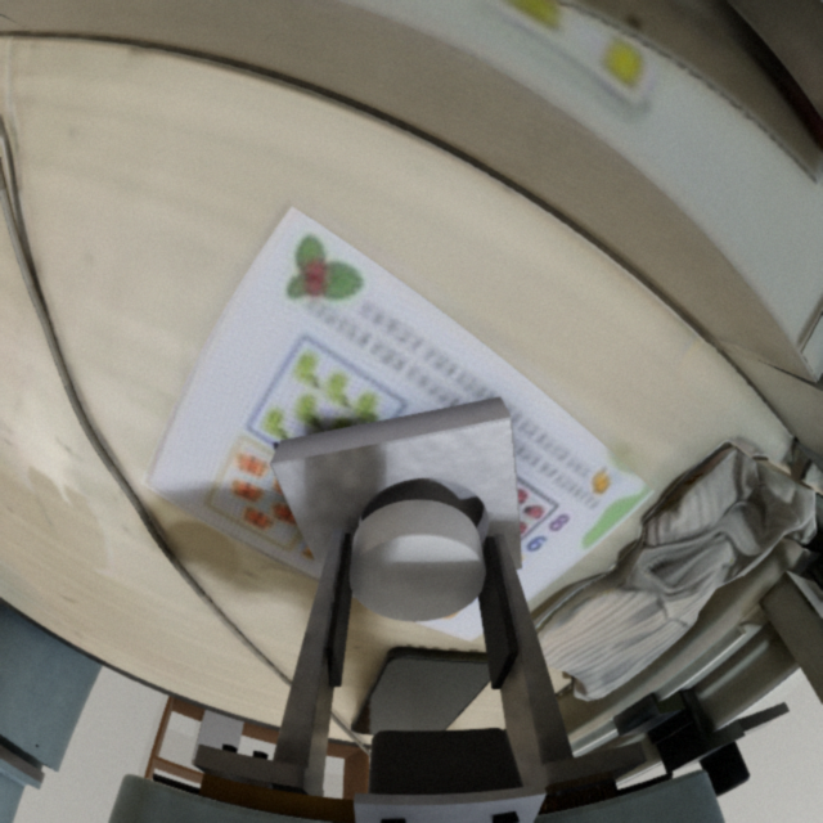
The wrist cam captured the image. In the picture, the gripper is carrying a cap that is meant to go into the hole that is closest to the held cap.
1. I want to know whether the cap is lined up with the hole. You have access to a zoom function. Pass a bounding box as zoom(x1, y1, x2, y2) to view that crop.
zoom(310, 370, 610, 670)
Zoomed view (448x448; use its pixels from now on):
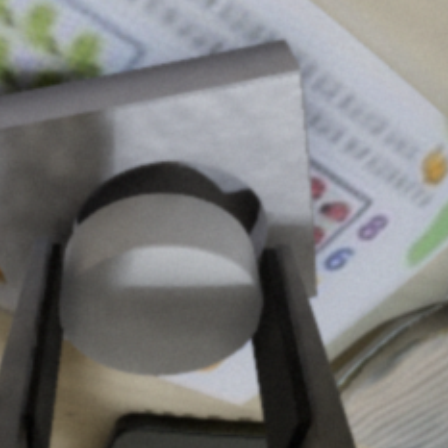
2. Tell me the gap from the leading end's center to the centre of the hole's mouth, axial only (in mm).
5.4 mm
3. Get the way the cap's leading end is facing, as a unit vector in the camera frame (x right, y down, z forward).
[-0.02, -0.44, 0.90]
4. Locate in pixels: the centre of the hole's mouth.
(170, 239)
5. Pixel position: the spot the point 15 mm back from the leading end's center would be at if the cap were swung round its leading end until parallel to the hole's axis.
(162, 306)
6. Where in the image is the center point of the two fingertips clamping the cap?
(161, 283)
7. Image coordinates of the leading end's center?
(159, 266)
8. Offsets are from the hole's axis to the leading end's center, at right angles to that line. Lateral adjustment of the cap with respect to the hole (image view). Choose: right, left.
Right
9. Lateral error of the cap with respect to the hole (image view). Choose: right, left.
Left
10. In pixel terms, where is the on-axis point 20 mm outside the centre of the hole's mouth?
(175, 292)
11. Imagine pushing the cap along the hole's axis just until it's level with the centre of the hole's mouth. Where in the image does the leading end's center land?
(158, 253)
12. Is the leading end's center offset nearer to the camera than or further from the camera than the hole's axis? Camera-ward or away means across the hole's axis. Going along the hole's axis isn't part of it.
Further
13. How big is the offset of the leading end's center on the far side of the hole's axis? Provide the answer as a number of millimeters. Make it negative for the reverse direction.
4.9
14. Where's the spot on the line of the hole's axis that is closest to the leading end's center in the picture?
(172, 253)
